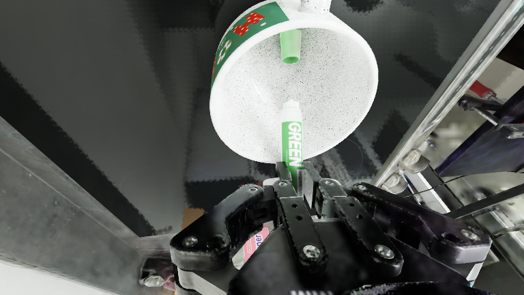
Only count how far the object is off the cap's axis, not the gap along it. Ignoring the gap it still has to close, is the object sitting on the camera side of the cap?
Yes
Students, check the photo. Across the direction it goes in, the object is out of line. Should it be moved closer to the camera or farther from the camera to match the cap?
Farther
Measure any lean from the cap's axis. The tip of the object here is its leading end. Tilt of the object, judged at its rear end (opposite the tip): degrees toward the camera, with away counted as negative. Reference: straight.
5°
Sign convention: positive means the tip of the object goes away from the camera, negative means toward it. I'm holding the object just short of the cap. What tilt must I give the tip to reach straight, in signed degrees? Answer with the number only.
-5
